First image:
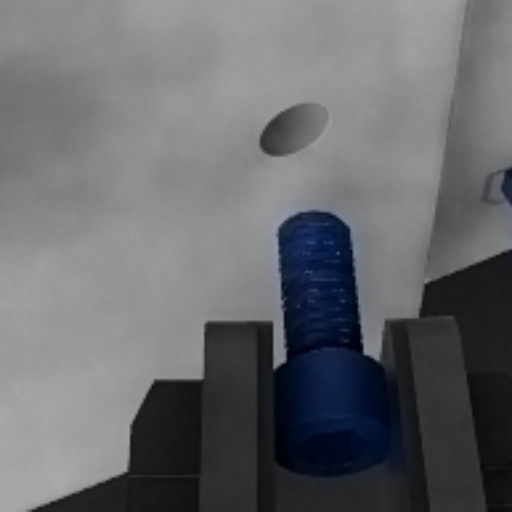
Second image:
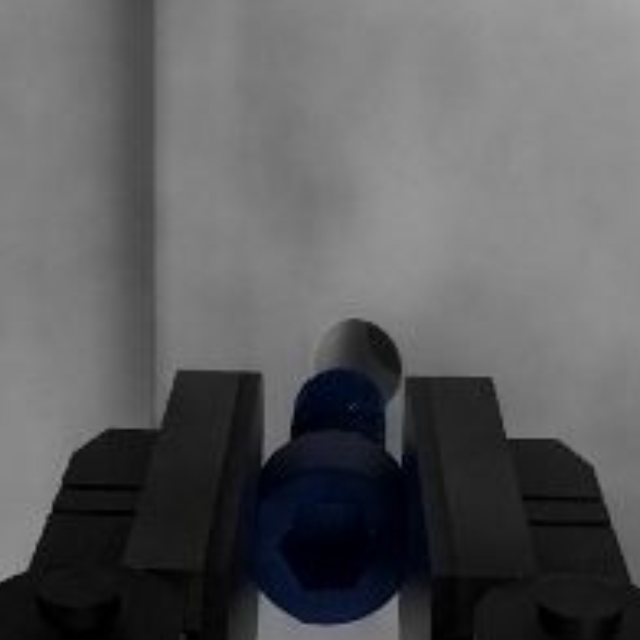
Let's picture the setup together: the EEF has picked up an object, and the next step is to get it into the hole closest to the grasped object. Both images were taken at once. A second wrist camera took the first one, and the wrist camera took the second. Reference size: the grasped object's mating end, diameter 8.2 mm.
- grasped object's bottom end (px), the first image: (313, 232)
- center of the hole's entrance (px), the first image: (295, 130)
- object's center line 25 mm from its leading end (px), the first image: (330, 424)
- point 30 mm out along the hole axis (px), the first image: (410, 329)
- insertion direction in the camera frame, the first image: [-0.41, -0.77, 0.48]
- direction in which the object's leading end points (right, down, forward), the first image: [-0.06, -0.79, 0.61]
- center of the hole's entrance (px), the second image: (356, 365)
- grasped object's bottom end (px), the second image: (339, 411)
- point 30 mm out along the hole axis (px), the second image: (219, 450)
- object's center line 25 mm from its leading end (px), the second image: (330, 531)
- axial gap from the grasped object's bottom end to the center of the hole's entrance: 14 mm
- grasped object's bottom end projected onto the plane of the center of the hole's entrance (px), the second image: (397, 372)
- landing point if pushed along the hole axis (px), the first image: (262, 141)
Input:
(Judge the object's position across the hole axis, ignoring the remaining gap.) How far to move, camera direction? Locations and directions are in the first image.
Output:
2 mm away from the camera.
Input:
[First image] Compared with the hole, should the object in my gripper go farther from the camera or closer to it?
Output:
It should go farther from the camera.
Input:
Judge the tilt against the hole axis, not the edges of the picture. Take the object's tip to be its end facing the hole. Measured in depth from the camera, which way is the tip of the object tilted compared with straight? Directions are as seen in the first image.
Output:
Away from the camera
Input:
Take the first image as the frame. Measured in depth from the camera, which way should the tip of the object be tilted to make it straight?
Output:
Toward the camera
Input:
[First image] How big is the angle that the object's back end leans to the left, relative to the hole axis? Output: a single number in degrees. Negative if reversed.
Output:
18
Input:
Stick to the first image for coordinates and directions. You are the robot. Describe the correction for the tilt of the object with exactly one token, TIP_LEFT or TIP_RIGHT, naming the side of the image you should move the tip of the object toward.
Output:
TIP_LEFT
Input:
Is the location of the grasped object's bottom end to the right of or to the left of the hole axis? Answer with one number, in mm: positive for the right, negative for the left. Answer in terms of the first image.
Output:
-4
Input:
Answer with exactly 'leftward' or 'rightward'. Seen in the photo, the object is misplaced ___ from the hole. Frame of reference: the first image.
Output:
leftward
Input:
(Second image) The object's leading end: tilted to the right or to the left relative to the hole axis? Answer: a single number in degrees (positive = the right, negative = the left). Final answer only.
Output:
-21
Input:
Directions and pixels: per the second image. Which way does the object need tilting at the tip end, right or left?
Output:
Right
